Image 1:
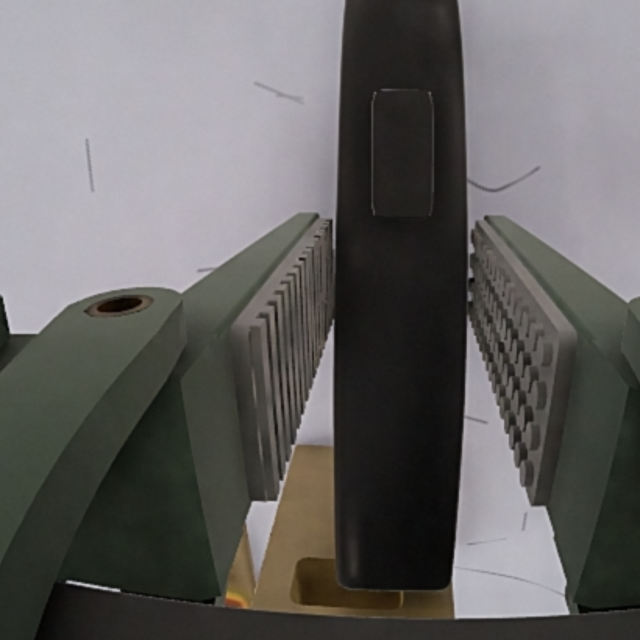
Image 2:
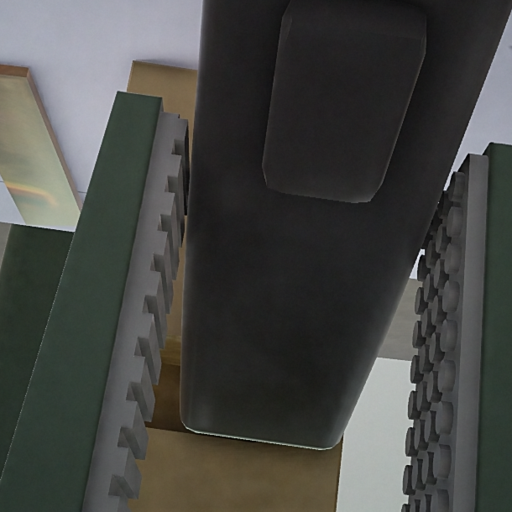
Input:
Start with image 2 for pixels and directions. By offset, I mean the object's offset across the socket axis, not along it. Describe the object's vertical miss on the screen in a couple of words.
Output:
Too far down

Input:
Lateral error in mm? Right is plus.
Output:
11.8 mm

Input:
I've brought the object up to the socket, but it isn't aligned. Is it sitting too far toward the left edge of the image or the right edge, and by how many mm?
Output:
The right edge, 11.8 mm

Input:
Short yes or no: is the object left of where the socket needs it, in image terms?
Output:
No

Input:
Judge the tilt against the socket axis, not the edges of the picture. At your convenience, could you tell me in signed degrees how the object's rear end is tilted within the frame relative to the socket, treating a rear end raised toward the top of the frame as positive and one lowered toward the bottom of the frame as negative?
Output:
+12.0°
